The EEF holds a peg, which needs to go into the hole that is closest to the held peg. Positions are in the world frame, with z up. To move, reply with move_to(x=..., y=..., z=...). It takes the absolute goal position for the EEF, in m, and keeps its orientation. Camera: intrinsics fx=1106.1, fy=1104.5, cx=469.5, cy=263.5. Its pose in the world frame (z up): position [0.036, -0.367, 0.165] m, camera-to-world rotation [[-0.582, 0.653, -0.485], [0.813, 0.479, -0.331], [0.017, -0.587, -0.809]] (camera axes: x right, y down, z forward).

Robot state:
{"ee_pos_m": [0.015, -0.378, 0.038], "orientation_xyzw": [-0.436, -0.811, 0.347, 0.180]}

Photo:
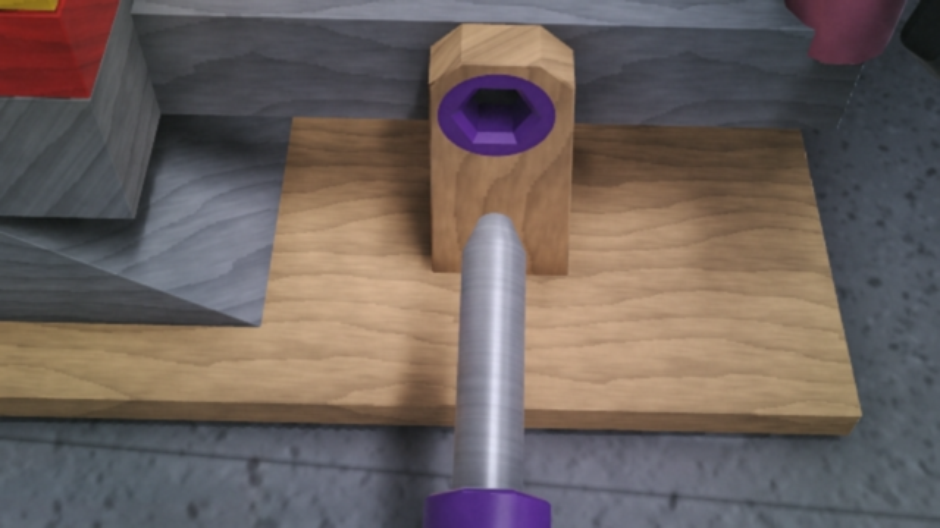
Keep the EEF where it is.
move_to(x=0.015, y=-0.378, z=0.038)

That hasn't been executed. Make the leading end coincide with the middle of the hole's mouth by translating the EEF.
move_to(x=-0.005, y=-0.391, z=0.032)
